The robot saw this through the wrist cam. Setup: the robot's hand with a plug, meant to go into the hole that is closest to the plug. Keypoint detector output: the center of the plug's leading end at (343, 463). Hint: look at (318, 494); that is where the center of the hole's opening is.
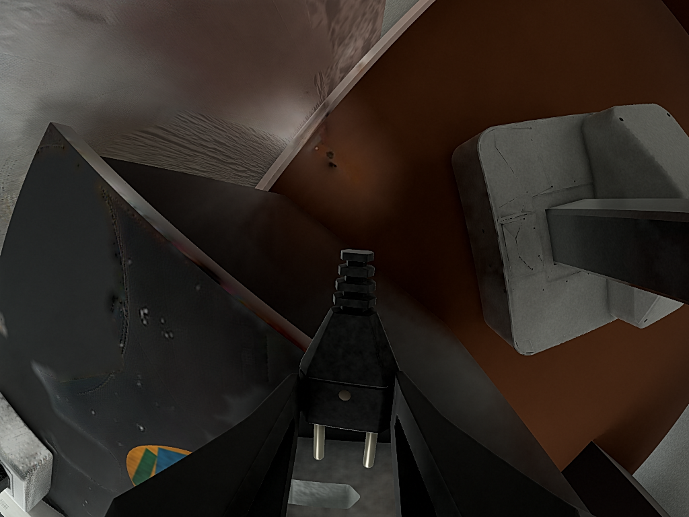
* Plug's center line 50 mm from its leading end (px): (351, 345)
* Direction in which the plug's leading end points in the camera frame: [-0.06, 0.99, 0.13]
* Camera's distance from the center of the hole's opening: 15.5 cm
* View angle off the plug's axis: 48°
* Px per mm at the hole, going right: 2.4
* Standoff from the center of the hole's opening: 22 mm
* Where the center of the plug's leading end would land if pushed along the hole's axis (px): (339, 499)
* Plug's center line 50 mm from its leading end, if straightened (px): (353, 345)
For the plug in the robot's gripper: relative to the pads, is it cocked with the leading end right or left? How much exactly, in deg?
Left, 1°
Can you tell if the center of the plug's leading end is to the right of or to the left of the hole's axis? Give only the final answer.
Right
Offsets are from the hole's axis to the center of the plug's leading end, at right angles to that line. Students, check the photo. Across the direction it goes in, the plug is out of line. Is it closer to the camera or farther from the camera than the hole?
Closer
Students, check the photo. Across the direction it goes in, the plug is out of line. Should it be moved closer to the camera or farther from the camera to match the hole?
Farther
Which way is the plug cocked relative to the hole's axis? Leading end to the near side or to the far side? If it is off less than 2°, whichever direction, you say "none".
none
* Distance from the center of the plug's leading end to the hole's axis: 9 mm
